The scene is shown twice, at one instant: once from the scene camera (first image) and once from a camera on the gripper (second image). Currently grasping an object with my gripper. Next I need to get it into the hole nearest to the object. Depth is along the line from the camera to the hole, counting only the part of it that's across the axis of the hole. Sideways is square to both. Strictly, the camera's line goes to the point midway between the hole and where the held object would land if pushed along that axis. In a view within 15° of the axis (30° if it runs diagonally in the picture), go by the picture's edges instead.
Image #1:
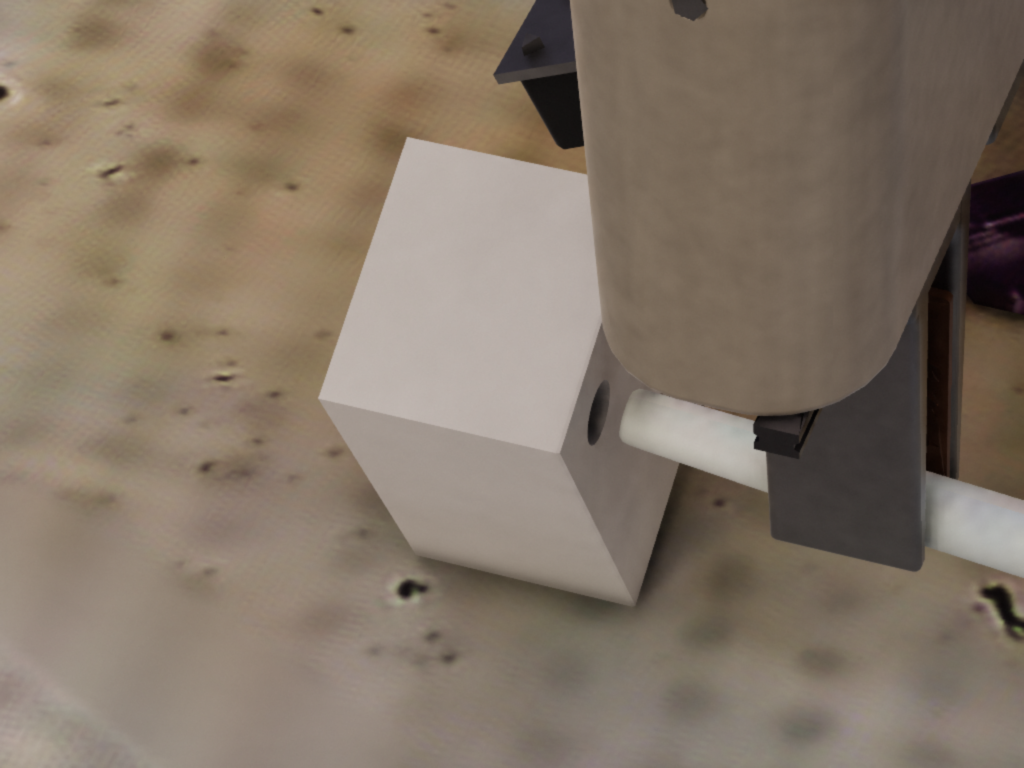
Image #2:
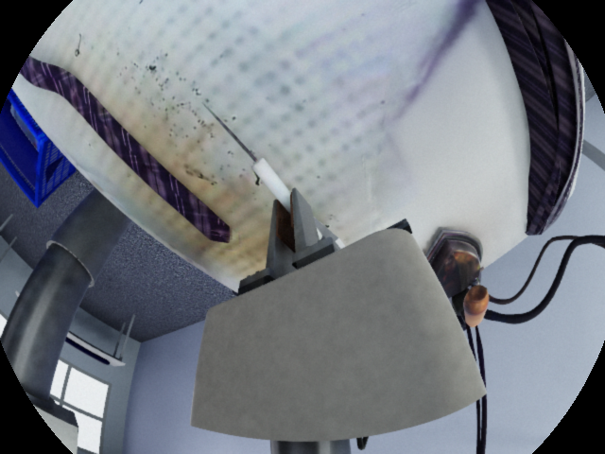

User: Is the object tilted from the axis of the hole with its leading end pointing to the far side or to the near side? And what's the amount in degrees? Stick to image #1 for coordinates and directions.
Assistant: 5° to the near side

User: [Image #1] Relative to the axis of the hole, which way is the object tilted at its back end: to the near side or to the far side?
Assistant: Far side

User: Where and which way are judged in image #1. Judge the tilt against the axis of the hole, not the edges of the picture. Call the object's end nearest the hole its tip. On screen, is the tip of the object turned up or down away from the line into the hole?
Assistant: up
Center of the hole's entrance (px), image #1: (598, 412)
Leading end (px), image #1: (625, 413)
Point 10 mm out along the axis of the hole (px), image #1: (652, 424)
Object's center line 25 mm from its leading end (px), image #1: (761, 455)
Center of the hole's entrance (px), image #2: (320, 240)
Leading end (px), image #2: (318, 238)
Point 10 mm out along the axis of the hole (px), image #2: (315, 234)
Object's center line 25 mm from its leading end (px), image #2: (304, 221)
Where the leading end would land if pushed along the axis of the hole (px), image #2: (321, 241)
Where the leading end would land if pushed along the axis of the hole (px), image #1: (598, 407)

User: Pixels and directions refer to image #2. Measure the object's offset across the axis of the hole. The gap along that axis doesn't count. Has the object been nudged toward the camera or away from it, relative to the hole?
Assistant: Toward it
